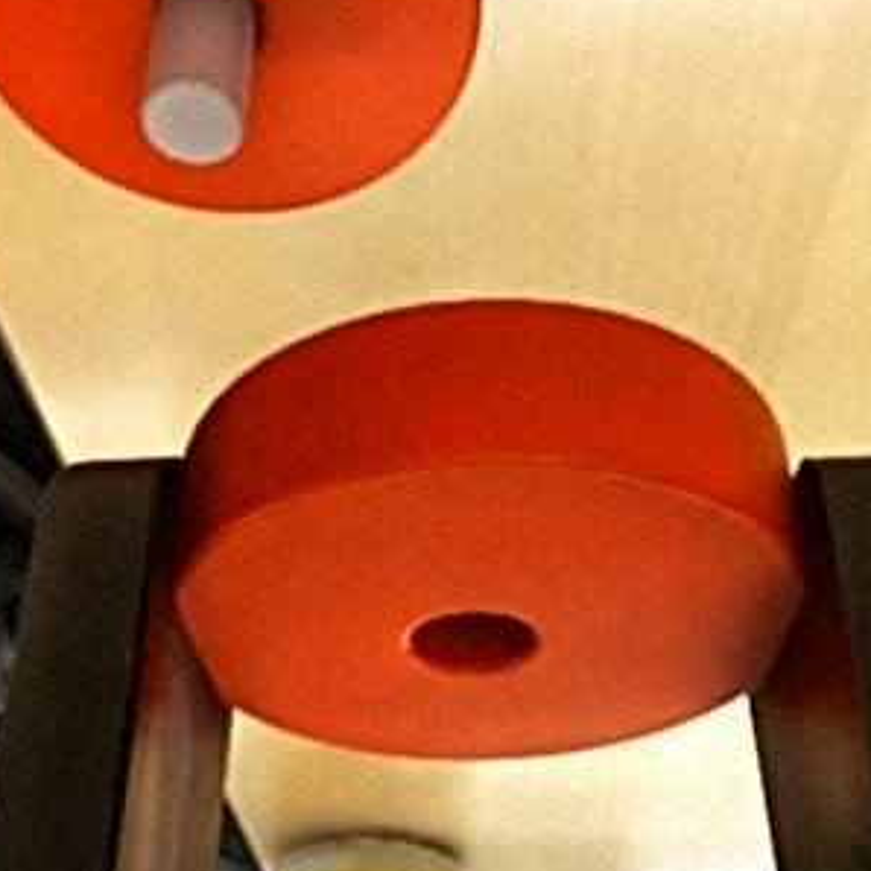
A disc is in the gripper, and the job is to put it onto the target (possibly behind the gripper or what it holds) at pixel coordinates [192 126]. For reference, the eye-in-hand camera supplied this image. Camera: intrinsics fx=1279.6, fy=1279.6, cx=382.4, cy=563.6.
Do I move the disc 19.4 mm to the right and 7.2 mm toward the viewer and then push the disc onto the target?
Not yet. That move goes the wrong way. Move the disc 19.4 mm to the left and 7.2 mm toward the viewer. Then push it straight on.
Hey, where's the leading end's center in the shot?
[479, 498]
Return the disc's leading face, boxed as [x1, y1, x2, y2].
[180, 292, 786, 635]
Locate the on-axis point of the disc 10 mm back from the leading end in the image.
[484, 640]
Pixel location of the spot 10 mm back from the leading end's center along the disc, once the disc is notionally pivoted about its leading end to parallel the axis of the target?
[483, 642]
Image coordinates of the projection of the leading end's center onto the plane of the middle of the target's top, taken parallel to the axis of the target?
[472, 224]
